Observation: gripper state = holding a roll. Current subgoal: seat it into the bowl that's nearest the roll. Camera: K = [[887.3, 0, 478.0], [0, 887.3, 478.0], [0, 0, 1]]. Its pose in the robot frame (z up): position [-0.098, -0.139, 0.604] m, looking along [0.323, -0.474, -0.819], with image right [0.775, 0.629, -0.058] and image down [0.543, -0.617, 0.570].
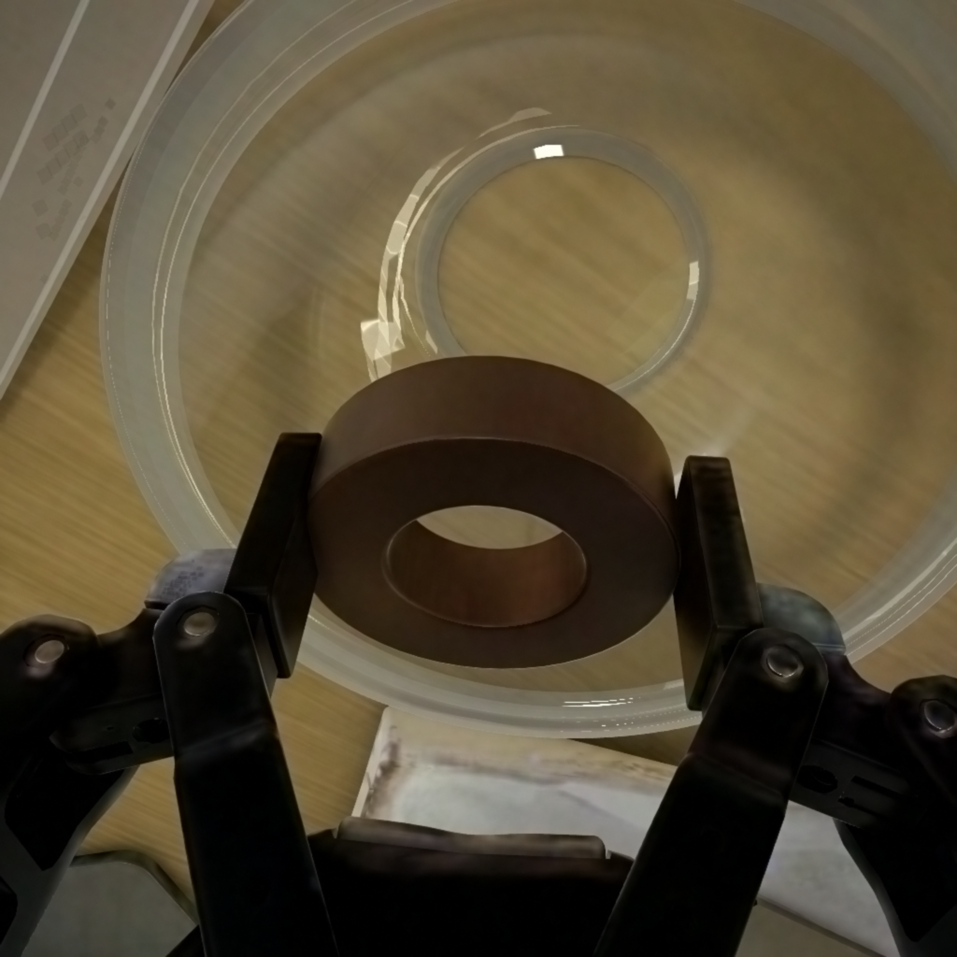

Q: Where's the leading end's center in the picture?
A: [492, 489]

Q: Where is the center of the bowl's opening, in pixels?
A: [569, 437]

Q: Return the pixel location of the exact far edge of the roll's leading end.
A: [496, 592]

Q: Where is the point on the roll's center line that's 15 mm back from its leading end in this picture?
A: [487, 554]

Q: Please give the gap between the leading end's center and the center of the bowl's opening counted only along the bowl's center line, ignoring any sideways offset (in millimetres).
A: 10.0 mm

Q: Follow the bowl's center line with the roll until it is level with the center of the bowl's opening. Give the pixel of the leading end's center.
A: [494, 459]

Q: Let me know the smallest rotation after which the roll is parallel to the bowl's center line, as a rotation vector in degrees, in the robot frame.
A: [-11, -8, 0]

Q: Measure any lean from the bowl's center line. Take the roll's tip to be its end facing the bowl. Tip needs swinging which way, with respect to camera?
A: Away from the camera.

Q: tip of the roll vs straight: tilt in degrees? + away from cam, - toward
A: -13°

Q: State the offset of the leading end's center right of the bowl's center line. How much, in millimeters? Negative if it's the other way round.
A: -14.3

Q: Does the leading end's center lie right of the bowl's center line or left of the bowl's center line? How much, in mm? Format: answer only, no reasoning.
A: left, 14.3 mm

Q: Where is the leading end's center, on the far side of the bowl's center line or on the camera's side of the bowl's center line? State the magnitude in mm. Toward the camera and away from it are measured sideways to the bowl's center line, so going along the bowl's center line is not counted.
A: far side, 5.5 mm

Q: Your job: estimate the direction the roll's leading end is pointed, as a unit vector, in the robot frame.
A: [-0.13, 0.19, -0.97]

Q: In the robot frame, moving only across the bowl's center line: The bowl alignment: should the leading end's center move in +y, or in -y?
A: +y

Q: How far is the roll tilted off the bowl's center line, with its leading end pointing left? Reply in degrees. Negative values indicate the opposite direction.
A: -1

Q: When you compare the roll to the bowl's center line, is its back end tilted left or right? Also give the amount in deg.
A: left, 1°
